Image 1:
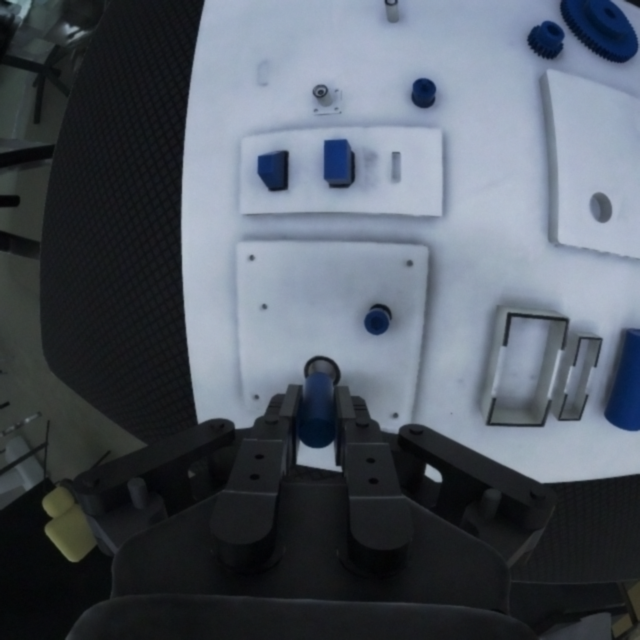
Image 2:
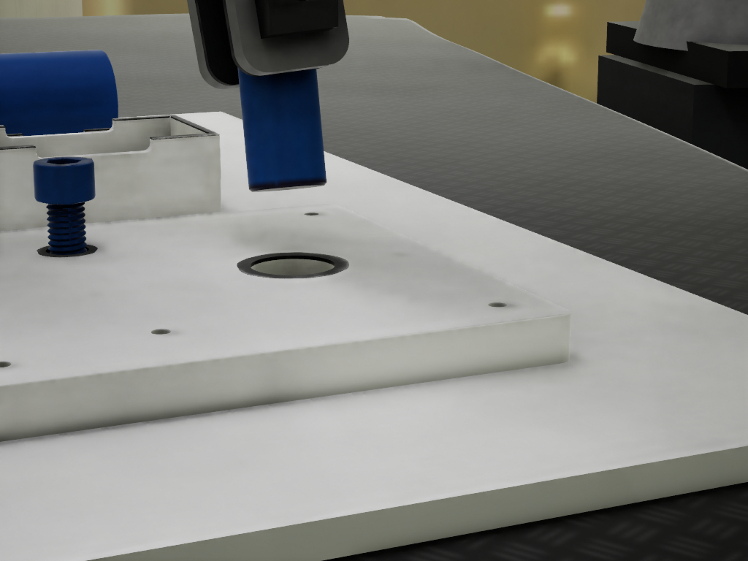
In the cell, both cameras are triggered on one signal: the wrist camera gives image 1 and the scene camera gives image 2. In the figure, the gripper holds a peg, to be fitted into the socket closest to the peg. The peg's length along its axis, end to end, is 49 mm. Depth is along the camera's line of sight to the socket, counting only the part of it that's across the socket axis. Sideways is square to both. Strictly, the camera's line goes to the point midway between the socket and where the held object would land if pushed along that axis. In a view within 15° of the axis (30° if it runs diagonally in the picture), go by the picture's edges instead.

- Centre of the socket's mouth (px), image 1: (321, 373)
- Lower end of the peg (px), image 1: (318, 384)
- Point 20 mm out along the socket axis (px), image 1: (312, 387)
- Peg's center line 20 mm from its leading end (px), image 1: (318, 401)
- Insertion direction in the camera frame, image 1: [0.25, -0.23, 0.94]
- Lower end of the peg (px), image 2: (288, 188)
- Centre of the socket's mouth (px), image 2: (292, 265)
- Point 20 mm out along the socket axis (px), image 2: (291, 166)
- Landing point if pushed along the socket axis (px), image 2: (289, 262)
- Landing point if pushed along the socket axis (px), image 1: (325, 373)
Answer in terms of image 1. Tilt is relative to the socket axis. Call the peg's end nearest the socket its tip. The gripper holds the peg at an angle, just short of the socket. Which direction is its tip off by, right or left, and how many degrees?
Left, 12 degrees
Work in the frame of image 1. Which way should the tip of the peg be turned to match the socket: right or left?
Right
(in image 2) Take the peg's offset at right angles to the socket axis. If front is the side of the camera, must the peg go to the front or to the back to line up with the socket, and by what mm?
To the front, 1.9 mm.
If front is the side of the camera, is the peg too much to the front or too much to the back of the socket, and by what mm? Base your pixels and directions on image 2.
Too much to the back, 1.9 mm.
